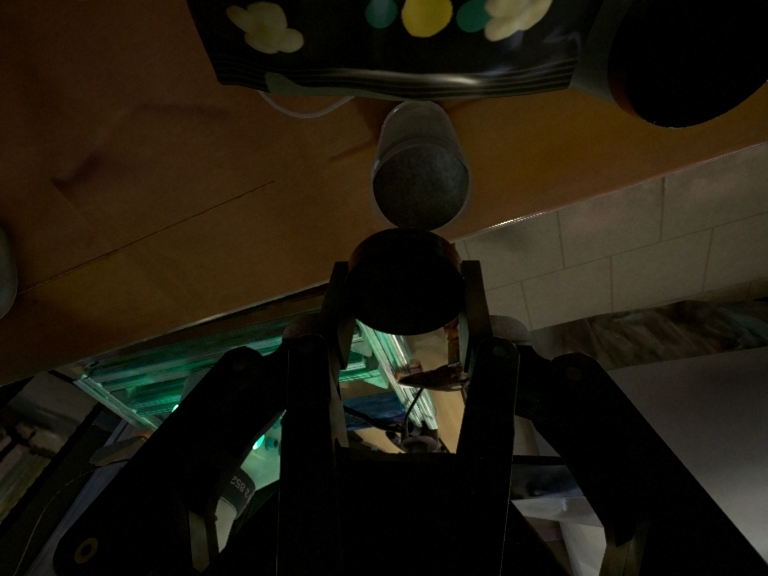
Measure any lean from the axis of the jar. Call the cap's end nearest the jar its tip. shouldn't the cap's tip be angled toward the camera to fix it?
no
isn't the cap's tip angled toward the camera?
yes
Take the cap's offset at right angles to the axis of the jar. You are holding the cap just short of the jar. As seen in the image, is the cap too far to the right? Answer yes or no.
No
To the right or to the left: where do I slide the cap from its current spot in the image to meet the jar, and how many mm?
To the right, 7.1 mm
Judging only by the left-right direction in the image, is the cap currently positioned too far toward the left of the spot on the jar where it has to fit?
Yes
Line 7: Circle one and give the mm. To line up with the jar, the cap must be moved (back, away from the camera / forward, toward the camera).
Forward, toward the camera, 23.8 mm
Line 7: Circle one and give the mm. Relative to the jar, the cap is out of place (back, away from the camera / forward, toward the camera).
Back, away from the camera, 23.8 mm
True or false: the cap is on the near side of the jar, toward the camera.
False
